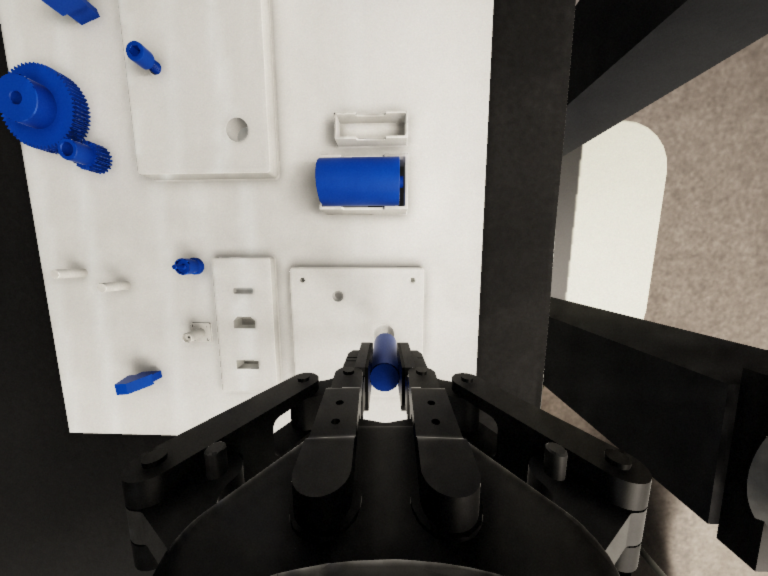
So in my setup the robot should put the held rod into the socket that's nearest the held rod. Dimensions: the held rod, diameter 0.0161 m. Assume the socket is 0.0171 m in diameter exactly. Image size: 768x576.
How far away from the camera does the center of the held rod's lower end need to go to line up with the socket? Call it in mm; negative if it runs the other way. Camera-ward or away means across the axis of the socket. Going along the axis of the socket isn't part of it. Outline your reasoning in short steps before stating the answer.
Leading end at (385, 343), socket at (383, 334)
Gap along the axis ≈ 26.7 mm
Pushed straight in, it lands at (386, 332)
Its miss has a component of 2.2 px nearer to the camera
Scale that way ≈ 1.16 px/mm
Offset = 2.2 / 1.16 = 1.9 mm
=> 1.9

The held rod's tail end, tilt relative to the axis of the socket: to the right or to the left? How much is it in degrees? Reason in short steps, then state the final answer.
Leading end at (385, 343)
30 mm back along its center line: (384, 361)
If it were straight, that would be at (383, 360)
The difference has a component of 1.2 px to the right
At about 1.66 px/mm, that's 1.2 / 1.66 = 0.7 mm
Its tail end leans asin(0.7 / 30) = 1° that way, so its leading end points to the left
=> right, 1°
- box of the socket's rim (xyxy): [373, 324, 393, 344]
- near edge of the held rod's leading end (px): (386, 332)
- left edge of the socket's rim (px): (373, 333)
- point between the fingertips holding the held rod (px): (384, 362)
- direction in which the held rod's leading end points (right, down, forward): [0.01, -0.14, 0.99]
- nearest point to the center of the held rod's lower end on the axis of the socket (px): (382, 345)
